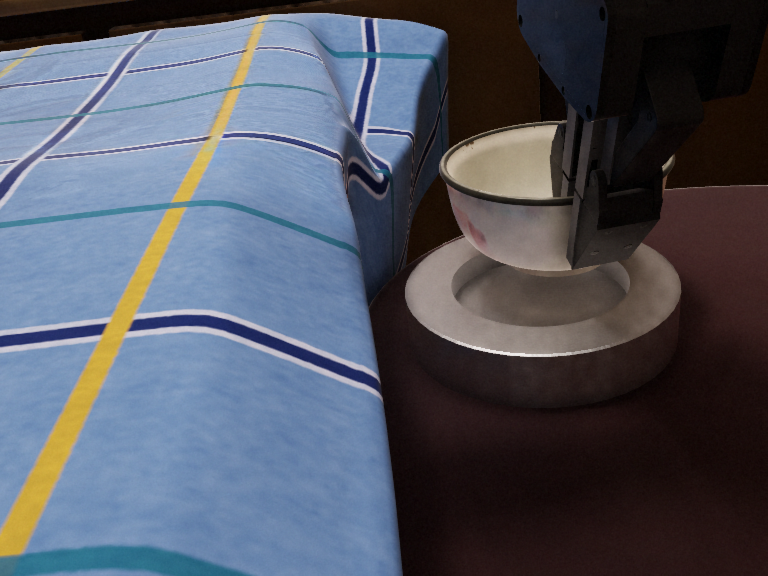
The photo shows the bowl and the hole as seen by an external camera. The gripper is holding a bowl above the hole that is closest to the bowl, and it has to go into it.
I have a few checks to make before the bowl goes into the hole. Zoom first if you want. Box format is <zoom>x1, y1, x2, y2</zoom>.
<zoom>330, 90, 740, 500</zoom>
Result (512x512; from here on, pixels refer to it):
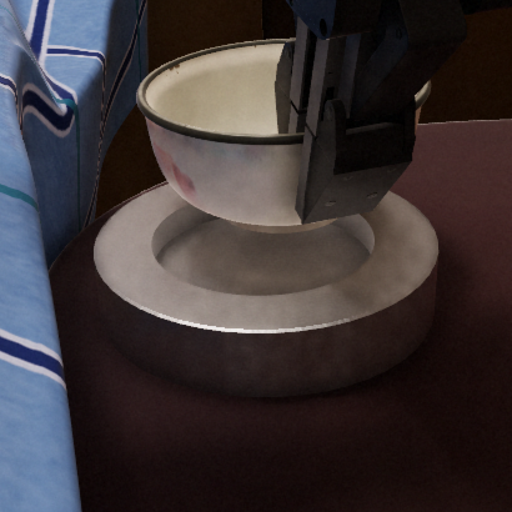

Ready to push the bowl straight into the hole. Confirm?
Not yet. Move the bowl 8 mm left and 26 mm closer to the camera. Then guide it straight in.

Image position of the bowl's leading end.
[280, 203]

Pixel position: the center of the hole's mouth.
[260, 237]

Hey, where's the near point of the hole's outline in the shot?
[260, 295]

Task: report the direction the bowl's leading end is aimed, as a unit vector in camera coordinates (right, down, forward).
[0.11, 0.88, 0.46]

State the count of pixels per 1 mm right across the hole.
2.7

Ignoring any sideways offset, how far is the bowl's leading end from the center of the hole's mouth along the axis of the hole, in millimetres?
1 mm

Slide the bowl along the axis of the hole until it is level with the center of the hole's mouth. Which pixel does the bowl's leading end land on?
[280, 206]

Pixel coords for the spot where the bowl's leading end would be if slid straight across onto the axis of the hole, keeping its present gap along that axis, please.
[260, 234]
